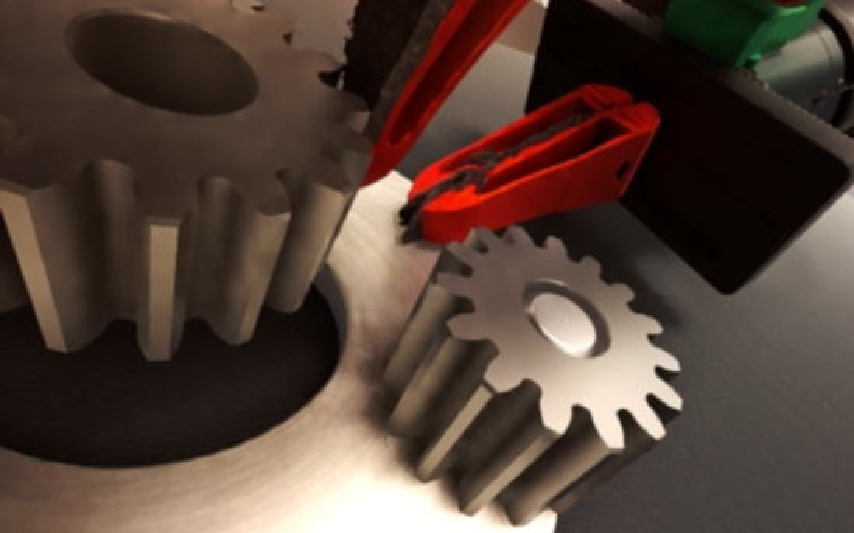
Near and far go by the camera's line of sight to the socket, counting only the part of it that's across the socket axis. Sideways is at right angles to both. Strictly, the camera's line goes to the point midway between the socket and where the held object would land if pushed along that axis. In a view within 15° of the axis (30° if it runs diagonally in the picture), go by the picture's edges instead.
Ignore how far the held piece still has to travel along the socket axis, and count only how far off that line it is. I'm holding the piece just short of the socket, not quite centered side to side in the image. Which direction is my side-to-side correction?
Rightward.
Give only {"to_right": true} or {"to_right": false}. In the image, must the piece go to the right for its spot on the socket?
{"to_right": true}
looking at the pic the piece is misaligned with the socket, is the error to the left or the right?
to the left
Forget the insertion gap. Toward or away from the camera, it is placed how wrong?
Too far away from the camera
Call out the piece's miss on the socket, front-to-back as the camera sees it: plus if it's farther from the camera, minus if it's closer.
+3.7 mm
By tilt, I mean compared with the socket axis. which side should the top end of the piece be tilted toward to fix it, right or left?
left
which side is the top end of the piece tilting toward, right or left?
right
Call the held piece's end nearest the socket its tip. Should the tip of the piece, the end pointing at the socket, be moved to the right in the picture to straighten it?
Yes
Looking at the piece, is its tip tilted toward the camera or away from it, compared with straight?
away
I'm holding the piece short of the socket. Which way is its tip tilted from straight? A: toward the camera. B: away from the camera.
B
